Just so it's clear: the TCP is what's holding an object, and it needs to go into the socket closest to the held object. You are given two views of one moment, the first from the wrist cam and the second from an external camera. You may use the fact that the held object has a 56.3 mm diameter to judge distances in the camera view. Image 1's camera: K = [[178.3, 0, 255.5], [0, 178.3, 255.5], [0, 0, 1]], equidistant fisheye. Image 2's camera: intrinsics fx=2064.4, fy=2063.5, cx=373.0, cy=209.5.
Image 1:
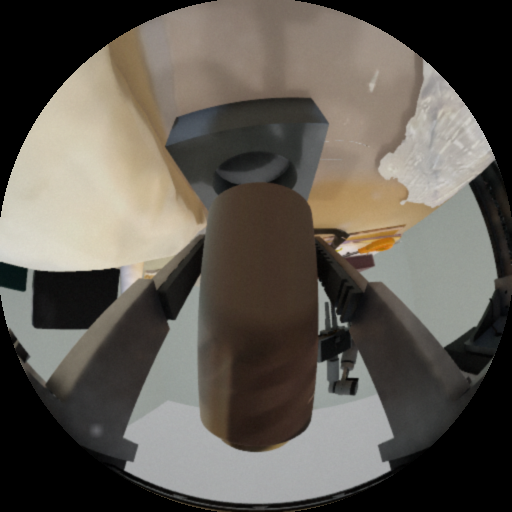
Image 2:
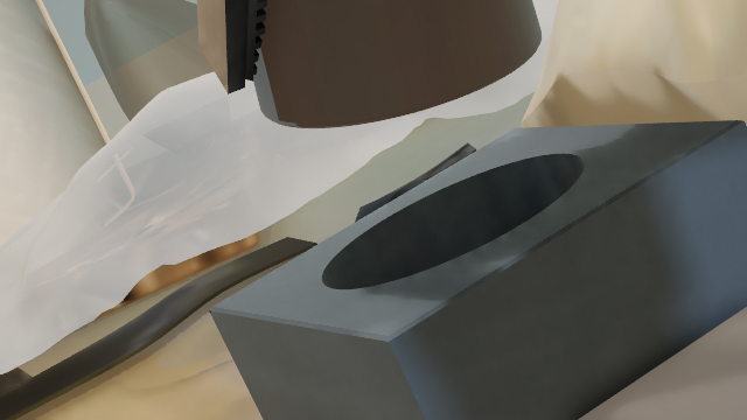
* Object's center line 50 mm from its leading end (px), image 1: [258, 312]
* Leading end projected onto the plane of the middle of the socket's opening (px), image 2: [469, 222]
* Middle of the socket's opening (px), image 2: [451, 219]
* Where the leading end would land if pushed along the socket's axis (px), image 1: [254, 174]
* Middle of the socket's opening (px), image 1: [255, 182]

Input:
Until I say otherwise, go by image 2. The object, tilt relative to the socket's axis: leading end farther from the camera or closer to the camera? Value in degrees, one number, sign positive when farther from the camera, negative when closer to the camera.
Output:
+7

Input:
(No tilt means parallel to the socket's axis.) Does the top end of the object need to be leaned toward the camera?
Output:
No

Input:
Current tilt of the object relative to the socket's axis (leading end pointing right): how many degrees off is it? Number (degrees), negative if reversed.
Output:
-9
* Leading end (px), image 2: [402, 75]

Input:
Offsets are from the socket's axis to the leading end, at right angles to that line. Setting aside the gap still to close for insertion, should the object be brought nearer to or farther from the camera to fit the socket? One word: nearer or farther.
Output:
farther
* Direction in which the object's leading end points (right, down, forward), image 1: [0.02, -0.91, 0.41]
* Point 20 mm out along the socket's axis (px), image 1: [258, 207]
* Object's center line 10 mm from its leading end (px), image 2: [388, 27]
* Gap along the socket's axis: 32.3 mm
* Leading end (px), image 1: [260, 218]

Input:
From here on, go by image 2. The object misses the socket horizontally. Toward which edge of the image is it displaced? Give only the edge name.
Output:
right

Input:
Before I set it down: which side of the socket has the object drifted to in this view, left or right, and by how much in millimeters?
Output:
Right, 3.0 millimeters
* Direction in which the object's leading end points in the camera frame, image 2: [0.26, 0.91, 0.33]
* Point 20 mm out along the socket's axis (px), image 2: [410, 131]

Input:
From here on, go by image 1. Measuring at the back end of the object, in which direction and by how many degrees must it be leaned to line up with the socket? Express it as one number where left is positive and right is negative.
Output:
-6°

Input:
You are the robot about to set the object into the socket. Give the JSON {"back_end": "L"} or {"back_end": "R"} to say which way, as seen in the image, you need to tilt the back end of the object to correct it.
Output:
{"back_end": "R"}
